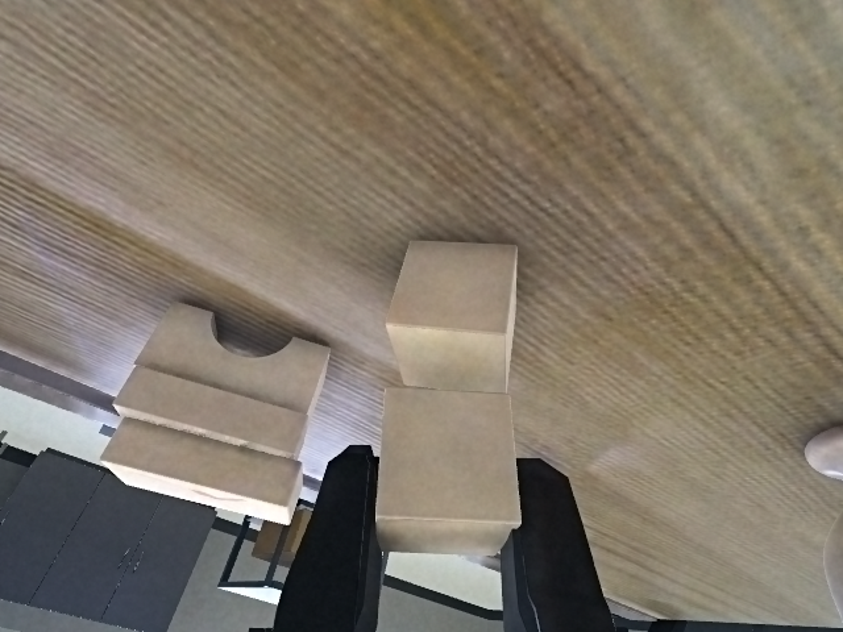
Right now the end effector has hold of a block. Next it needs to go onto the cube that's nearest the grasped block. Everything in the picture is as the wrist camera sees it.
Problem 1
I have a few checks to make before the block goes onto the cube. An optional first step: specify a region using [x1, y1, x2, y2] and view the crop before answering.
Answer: [280, 310, 590, 620]
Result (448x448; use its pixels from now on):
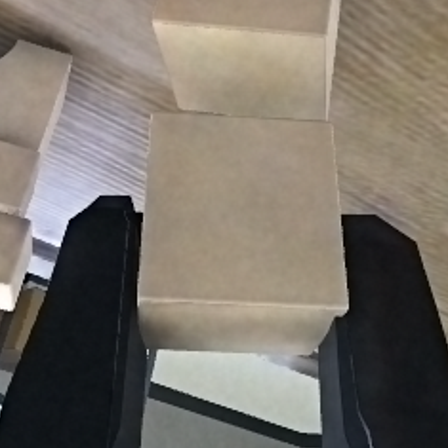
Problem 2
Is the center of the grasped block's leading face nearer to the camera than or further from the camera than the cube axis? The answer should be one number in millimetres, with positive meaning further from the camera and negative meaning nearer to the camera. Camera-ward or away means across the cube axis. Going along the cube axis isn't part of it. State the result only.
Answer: 4.9
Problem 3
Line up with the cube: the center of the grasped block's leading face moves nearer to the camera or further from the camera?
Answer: nearer
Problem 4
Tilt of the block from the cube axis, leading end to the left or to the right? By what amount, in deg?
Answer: left, 9.6°
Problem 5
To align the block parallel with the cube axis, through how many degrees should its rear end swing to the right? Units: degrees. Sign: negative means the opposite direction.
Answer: -9.6
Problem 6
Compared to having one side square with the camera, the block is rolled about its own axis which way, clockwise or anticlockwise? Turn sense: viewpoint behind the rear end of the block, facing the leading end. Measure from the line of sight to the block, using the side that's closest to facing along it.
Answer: clockwise
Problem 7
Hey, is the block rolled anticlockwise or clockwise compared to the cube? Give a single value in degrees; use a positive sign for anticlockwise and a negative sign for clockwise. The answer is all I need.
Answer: -11.1
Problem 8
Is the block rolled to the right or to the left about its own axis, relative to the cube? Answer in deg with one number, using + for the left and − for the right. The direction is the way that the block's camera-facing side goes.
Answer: -11.1
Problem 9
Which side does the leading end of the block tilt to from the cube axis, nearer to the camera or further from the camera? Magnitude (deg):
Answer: further, 0.9°
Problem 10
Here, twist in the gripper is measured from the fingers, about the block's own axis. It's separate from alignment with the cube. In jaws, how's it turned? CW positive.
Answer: +4.9°
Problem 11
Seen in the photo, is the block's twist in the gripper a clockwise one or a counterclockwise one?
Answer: It's a clockwise twist.
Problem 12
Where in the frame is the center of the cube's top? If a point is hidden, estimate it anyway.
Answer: (243, 78)
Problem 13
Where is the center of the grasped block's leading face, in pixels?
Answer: (233, 152)
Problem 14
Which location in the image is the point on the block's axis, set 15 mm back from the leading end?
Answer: (233, 236)
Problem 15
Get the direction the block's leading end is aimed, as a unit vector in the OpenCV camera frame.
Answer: [0.03, -0.80, 0.60]
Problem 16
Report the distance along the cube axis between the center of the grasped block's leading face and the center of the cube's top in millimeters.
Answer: 12.3 mm
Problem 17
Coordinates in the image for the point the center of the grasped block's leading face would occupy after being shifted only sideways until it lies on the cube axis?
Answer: (232, 138)
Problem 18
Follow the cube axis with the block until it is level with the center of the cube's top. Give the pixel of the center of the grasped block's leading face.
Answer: (244, 92)
